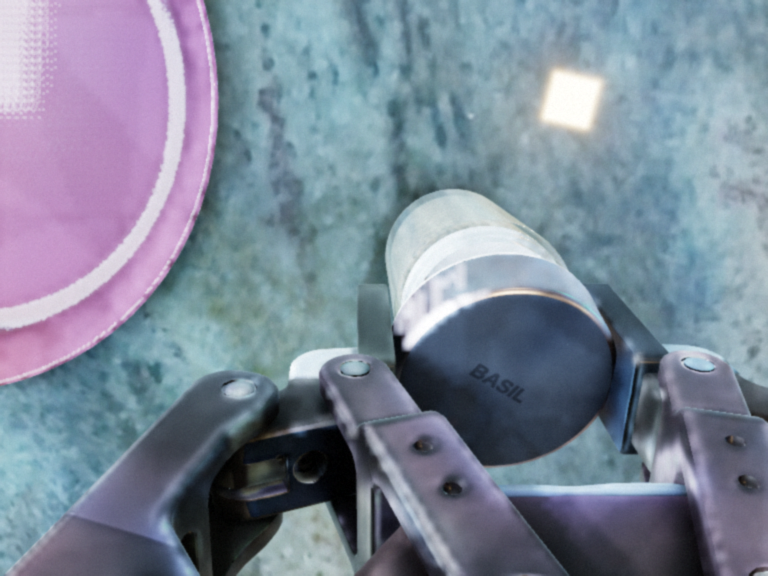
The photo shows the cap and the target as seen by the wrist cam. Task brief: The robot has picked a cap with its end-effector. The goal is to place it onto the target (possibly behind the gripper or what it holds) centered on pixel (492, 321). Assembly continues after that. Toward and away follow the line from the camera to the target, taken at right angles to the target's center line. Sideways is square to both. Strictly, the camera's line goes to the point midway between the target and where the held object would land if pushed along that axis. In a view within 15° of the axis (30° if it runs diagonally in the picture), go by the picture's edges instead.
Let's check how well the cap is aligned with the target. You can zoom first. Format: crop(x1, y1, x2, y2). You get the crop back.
crop(360, 160, 690, 490)
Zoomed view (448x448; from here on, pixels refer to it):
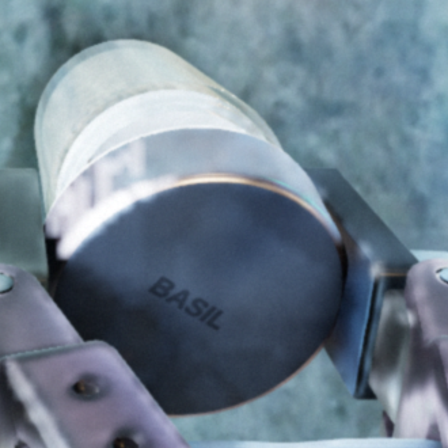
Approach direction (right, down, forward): [-0.02, -0.24, 0.97]
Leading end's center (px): (180, 250)

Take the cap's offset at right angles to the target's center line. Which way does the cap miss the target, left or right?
left

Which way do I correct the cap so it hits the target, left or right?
right
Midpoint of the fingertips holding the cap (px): (162, 217)
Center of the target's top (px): (179, 219)
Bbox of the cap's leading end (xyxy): [36, 123, 322, 360]
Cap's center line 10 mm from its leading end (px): (194, 290)
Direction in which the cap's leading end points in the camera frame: [-0.09, -0.51, 0.85]

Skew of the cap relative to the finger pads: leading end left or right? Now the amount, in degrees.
Left, 3 degrees
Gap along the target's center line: 14.6 mm
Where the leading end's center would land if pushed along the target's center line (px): (165, 223)

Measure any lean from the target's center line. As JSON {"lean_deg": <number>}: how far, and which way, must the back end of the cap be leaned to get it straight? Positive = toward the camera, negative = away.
{"lean_deg": 17}
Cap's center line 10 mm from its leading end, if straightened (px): (191, 272)
